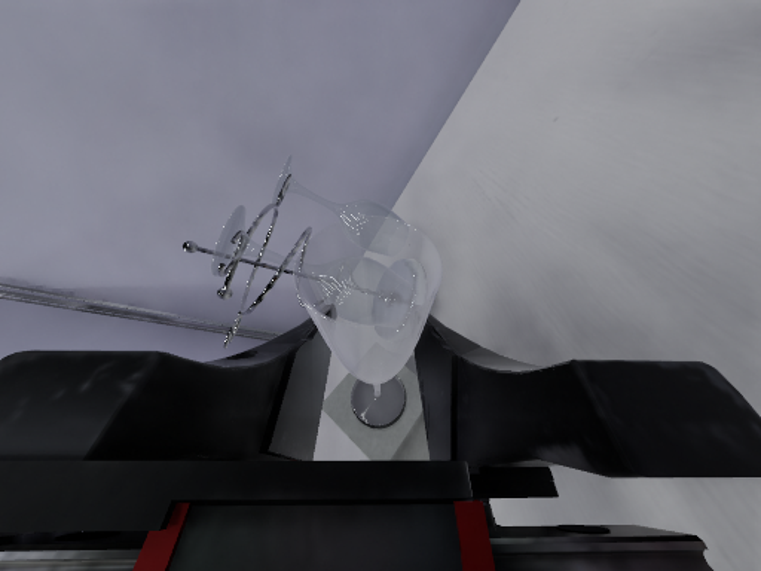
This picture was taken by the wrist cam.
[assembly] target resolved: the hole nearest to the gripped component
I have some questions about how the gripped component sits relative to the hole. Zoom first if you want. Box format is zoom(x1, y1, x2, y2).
zoom(280, 320, 460, 500)
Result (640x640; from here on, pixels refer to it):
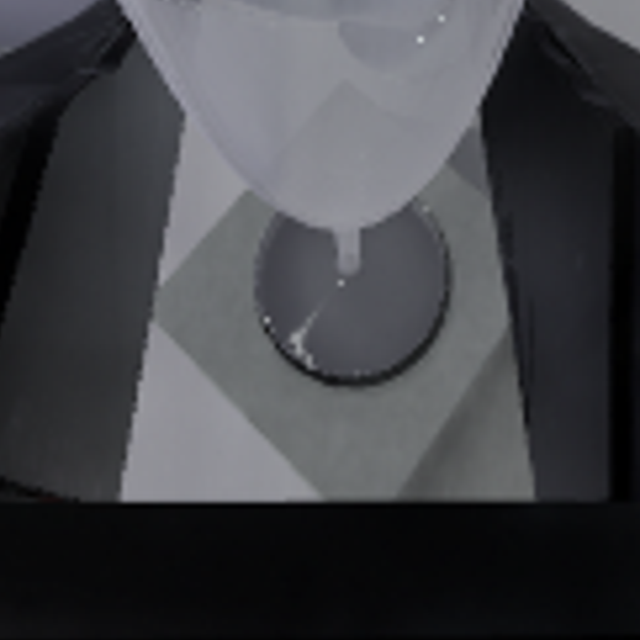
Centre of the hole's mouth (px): (353, 273)
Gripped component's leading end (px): (350, 267)
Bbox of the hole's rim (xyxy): [253, 172, 451, 388]
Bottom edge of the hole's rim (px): (352, 388)
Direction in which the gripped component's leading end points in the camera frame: [0.01, 0.61, 0.80]

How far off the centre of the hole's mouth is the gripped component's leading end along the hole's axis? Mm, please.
Can't tell exactly from nearly end-on: about 0 to 11 mm. A look from the side would help.
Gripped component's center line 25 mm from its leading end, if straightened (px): (349, 251)
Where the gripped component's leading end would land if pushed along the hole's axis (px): (350, 269)

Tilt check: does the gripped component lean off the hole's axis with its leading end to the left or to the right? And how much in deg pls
1° right

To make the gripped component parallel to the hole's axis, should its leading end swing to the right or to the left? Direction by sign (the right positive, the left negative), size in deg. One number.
-1

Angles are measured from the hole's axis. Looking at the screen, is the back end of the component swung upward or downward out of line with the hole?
upward

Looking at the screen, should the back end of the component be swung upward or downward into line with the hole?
downward
